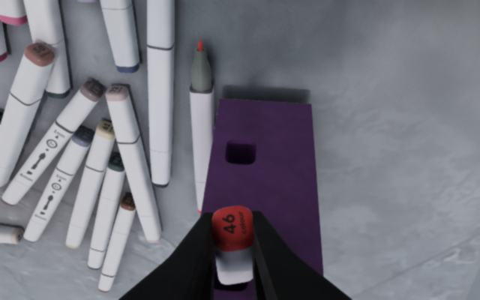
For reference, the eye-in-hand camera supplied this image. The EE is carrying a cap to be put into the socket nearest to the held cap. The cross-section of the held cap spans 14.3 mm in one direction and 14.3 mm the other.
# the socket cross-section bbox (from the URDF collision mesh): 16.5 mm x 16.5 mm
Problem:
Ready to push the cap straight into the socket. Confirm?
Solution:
No. Roll the cap 13 deg clockwise, as seen from its tail end. Move the cap 2.2 mm to the left and 2.5 mm further from the camera. Then guide it straight in.

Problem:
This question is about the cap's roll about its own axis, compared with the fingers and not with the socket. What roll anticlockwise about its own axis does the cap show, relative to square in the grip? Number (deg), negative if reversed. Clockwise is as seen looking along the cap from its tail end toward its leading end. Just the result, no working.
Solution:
7
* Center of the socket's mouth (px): [229, 270]
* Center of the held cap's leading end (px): [234, 264]
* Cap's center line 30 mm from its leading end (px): [233, 233]
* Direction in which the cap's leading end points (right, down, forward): [0.00, 0.60, 0.80]
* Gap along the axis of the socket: 14.1 mm
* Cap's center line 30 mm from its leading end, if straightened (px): [234, 232]
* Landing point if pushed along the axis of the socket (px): [235, 276]
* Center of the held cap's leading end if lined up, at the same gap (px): [229, 258]
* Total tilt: 1 deg
